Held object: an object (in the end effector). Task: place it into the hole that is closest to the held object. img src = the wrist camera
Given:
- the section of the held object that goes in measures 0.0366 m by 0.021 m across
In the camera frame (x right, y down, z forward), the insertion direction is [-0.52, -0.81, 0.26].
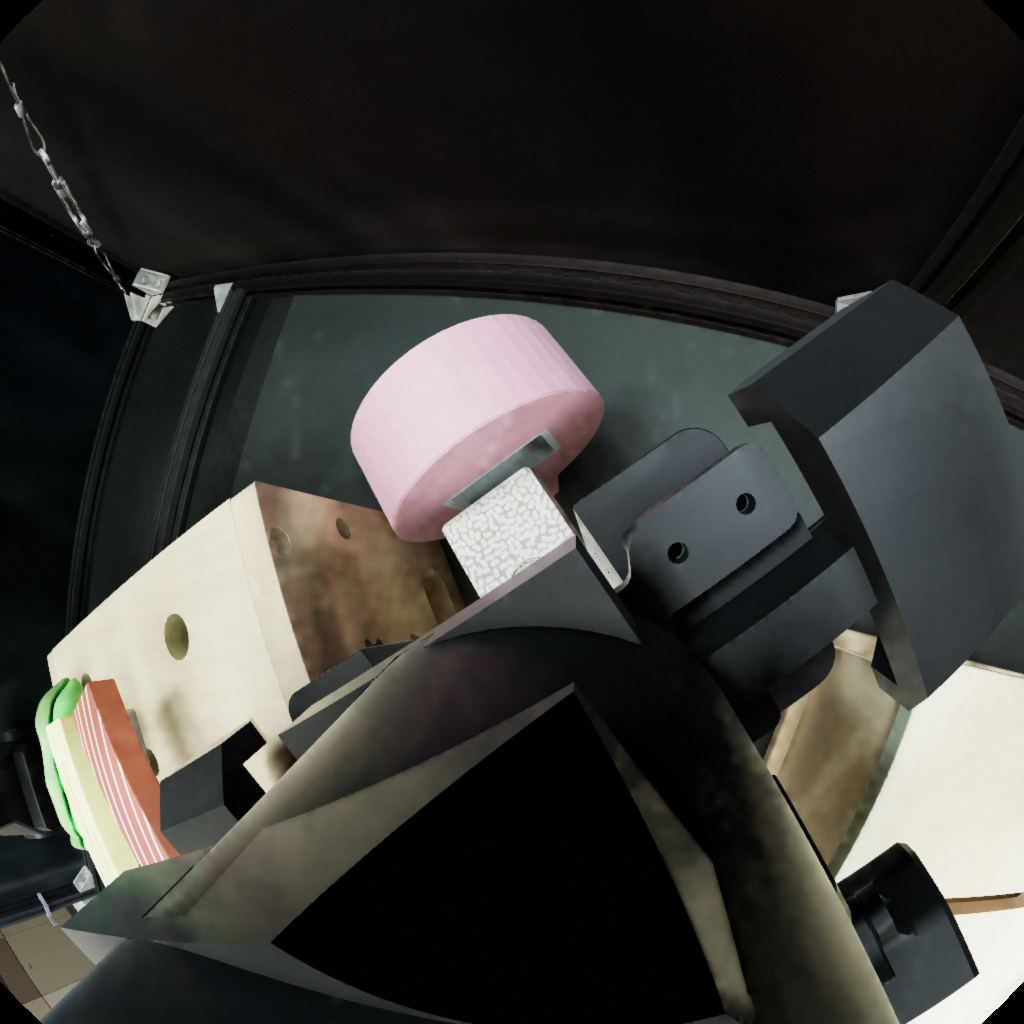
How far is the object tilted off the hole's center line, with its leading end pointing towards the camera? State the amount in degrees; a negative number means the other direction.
-5
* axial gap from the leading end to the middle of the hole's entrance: 5.4 mm
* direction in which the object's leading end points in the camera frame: [-0.50, -0.79, 0.35]
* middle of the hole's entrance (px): [504, 474]
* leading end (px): [493, 502]

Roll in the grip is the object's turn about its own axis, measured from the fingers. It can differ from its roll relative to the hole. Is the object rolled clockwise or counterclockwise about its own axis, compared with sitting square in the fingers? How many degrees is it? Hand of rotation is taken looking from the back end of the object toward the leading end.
clockwise, 1°
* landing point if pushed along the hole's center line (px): [485, 490]

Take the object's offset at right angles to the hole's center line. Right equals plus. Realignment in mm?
8.7 mm

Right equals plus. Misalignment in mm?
-8.7 mm
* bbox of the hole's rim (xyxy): [450, 434, 554, 509]

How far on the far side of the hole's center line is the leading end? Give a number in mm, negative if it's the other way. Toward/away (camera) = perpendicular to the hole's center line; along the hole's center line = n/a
3.6
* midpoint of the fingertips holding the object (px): [562, 602]

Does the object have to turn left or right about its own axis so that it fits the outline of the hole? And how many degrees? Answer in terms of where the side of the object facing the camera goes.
left, 1°

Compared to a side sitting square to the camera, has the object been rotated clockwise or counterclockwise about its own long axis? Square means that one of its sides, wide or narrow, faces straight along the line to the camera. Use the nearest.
counterclockwise
